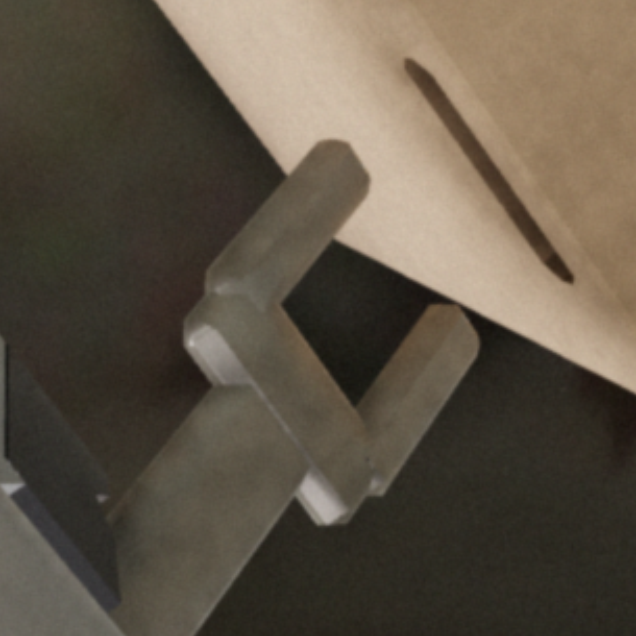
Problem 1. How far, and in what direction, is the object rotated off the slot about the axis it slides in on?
2 degrees clockwise
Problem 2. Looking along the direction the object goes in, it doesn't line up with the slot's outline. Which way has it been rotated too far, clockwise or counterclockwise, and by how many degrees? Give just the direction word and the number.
clockwise 2
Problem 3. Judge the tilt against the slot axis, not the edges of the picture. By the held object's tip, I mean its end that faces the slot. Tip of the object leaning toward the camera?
No
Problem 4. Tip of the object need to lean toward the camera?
Yes
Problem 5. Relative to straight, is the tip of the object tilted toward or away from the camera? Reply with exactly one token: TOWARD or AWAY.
AWAY
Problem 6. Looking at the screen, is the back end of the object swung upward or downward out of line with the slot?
downward
